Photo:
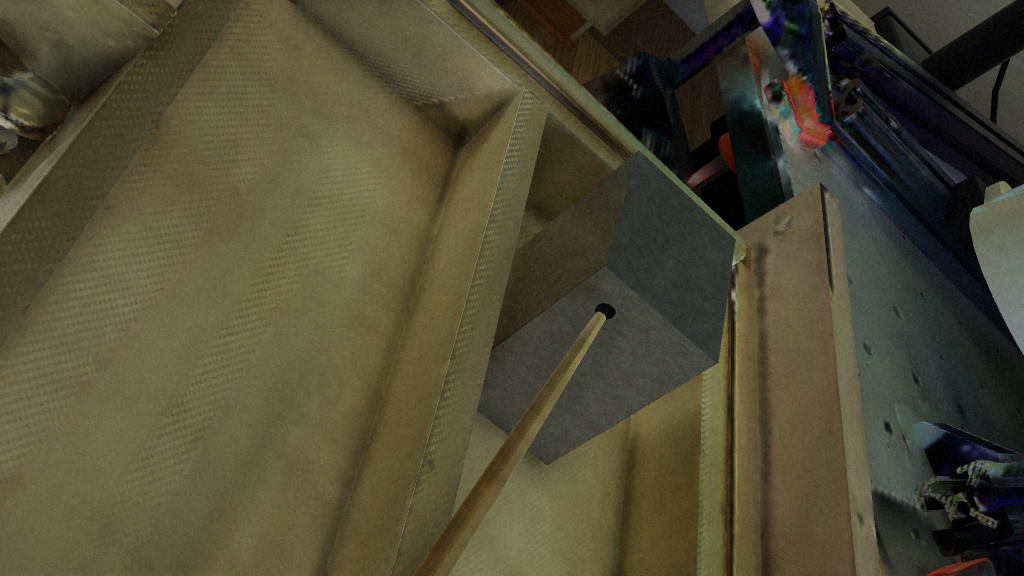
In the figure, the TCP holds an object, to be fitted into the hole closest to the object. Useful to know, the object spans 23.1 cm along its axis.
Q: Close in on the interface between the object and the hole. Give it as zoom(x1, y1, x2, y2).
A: zoom(510, 220, 700, 410)
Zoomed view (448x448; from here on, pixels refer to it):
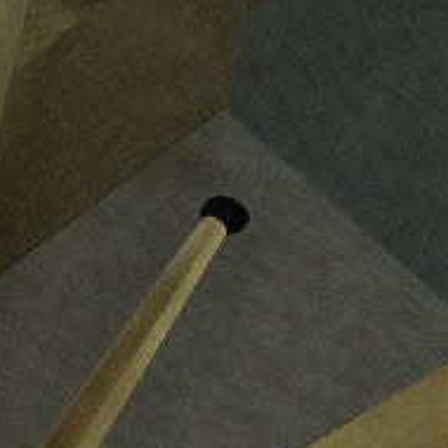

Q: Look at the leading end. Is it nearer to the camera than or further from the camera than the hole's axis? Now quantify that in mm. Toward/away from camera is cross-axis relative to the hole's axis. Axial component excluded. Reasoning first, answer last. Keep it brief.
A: Leading end at [213, 227], hole at [224, 215]
Gap along the axis ≈ 10.8 mm
Pushed straight in, it lands at [231, 163]
Its miss has a component of 51.7 px nearer to the camera
Scale that way ≈ 7.11 px/mm
Offset = 51.7 / 7.11 = 7.3 mm
Final answer: nearer, 7.3 mm

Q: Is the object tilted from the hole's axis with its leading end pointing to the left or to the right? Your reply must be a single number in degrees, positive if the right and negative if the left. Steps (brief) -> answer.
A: Leading end at [213, 227]
20 mm back along its center line: [132, 351]
If it were straight, that would be at [176, 357]
The difference has a component of 44.2 px to the left
At about 10.31 px/mm, that's 44.2 / 10.31 = 4.3 mm
Its back end leans asin(4.3 / 20) = 12° that way, so its leading end points to the right
Final answer: 12

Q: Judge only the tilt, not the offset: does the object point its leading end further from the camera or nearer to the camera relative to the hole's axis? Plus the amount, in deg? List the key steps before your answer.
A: If it were straight, the object would be seen about 41° from end-on
It's seen about 46° from end-on
Its back end leans 46 - 41 = 5° further from the camera, so its leading end points nearer to the camera
Final answer: nearer, 5°

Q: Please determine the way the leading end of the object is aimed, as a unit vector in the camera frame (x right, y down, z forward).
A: [0.46, -0.59, 0.67]

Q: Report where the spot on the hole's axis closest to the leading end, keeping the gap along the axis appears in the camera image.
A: [206, 279]

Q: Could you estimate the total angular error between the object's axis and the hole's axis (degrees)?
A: 13°
